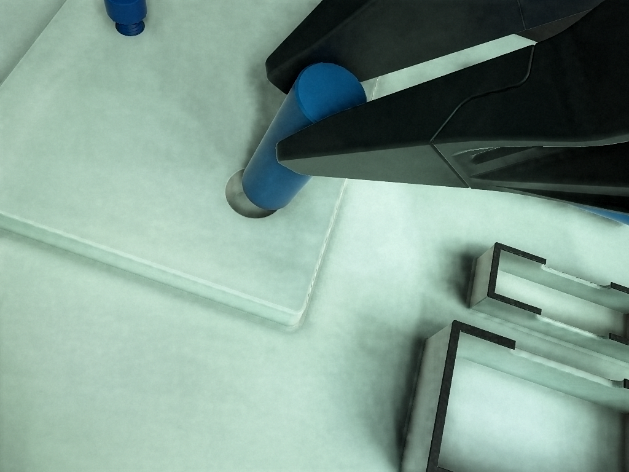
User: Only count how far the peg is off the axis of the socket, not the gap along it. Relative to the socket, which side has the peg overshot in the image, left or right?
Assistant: Right
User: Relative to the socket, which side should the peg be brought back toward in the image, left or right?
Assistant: Left
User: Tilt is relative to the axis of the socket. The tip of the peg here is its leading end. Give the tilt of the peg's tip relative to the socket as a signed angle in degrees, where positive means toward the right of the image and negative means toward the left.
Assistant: -11°
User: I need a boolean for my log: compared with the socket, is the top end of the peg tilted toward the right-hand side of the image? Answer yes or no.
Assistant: yes
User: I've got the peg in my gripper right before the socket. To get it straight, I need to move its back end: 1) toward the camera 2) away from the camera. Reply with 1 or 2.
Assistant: 2
